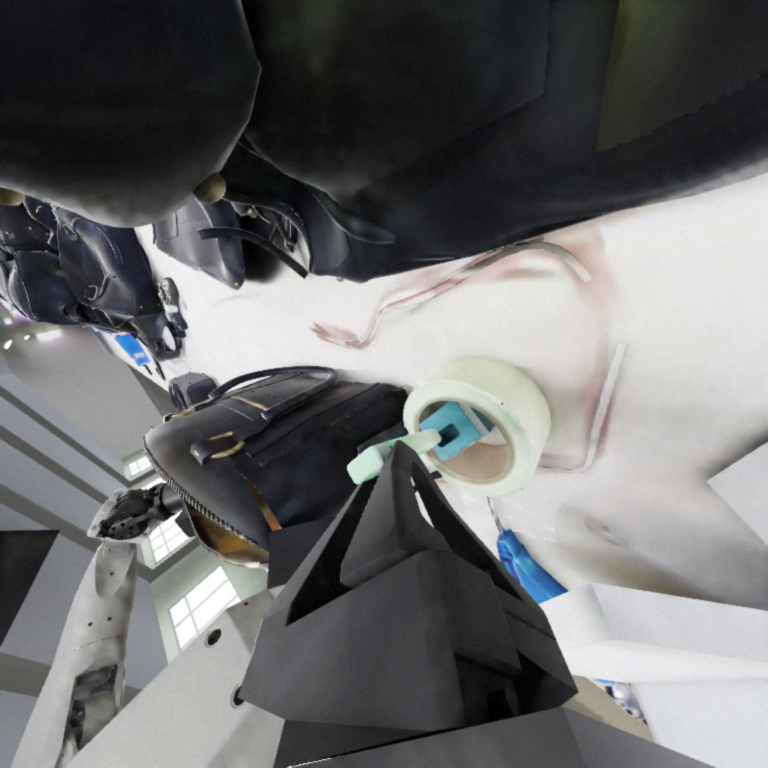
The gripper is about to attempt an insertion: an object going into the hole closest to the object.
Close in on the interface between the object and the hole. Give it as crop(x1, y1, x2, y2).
crop(370, 380, 470, 480)
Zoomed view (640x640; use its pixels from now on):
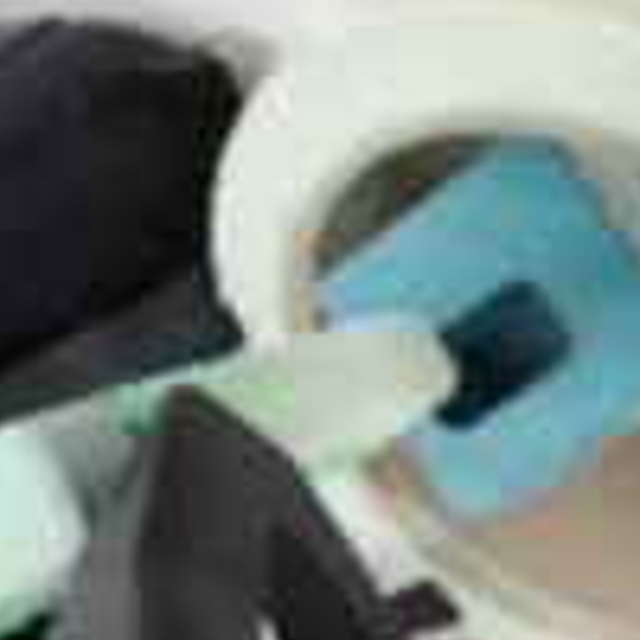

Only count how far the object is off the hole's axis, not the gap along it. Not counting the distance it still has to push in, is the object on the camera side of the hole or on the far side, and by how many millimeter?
On the far side, 6.9 mm.

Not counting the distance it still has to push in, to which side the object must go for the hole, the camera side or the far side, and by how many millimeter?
To the camera side, 6.9 mm.

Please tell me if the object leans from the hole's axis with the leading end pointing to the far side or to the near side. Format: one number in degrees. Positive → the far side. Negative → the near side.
2

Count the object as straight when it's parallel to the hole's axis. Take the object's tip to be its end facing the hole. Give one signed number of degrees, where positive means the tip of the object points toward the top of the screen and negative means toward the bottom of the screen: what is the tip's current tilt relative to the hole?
3

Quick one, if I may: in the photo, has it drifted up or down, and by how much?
Down, 1.2 mm

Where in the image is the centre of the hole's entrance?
(487, 355)

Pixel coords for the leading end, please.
(375, 388)

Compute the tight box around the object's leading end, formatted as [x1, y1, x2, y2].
[295, 311, 459, 464]

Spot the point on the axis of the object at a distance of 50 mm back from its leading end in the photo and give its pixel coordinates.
(186, 461)

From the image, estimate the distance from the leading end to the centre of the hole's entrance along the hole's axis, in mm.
21.0 mm

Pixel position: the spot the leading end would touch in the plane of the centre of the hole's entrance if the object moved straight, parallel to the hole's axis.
(438, 375)
